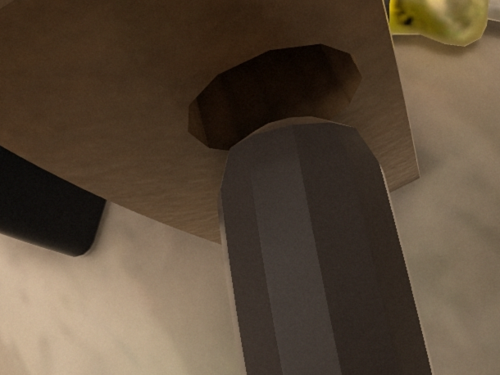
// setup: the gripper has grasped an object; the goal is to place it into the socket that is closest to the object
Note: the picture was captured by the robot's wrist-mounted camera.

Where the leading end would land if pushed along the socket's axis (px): (286, 126)
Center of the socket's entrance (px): (277, 105)
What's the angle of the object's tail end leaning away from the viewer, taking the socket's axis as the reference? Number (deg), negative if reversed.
4
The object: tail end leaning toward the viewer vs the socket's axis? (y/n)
No
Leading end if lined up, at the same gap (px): (279, 113)
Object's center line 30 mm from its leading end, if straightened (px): (367, 324)
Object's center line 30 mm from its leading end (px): (331, 334)
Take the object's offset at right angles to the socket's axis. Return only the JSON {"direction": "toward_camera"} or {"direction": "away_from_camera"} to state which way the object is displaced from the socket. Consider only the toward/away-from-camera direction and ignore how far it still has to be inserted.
{"direction": "away_from_camera"}
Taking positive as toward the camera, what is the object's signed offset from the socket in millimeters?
-7 mm
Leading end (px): (289, 132)
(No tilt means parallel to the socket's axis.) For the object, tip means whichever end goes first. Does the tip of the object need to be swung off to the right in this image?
No.
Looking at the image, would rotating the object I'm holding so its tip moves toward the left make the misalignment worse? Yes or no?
No
